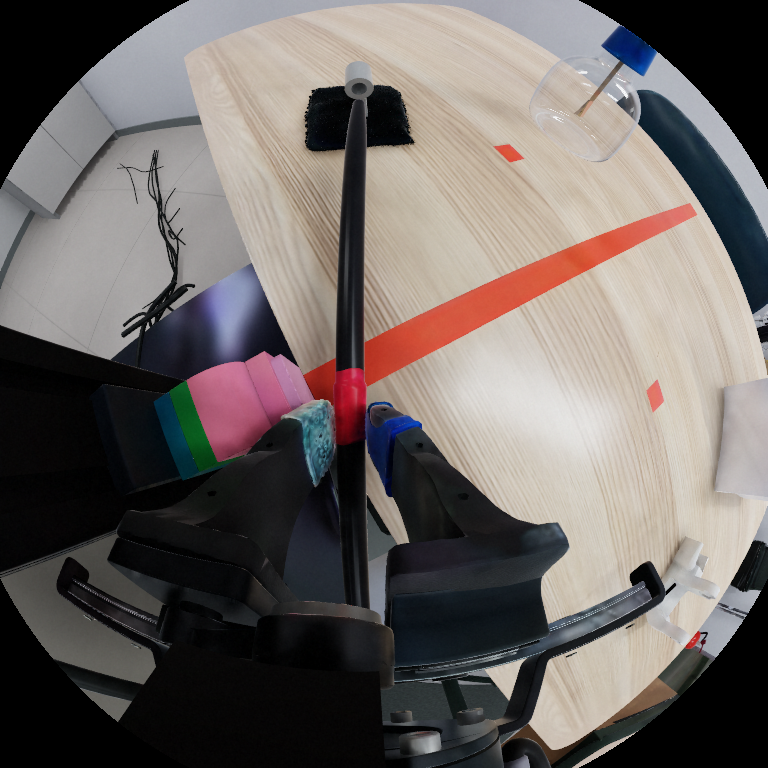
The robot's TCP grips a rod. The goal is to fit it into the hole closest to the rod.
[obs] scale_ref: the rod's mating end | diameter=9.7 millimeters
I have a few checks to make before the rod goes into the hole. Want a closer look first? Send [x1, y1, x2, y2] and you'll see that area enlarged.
[310, 60, 410, 160]
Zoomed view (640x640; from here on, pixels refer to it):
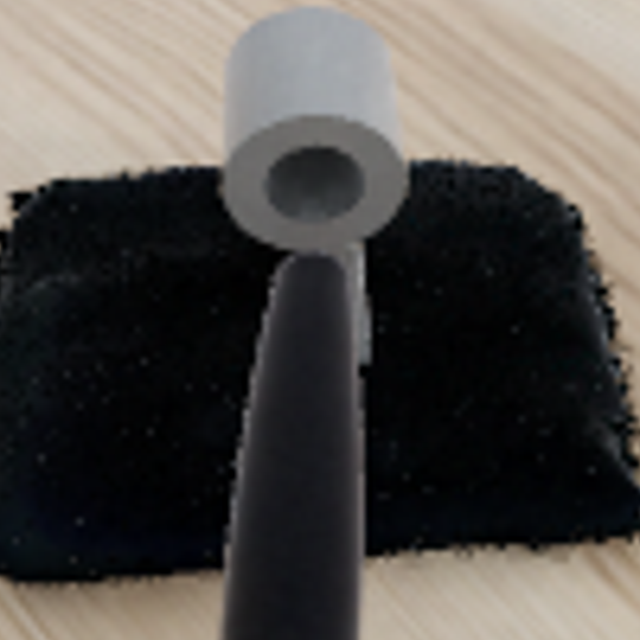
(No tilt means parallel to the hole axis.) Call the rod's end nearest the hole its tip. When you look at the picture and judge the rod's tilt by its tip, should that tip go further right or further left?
The tip should go further left.
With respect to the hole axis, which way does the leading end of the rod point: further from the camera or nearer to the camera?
Nearer
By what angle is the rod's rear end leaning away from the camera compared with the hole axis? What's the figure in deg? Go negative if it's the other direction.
+4
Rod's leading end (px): (313, 268)
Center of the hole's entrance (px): (314, 184)
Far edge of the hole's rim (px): (316, 222)
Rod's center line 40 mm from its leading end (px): (297, 492)
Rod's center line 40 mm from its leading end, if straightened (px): (324, 470)
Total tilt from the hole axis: 5°
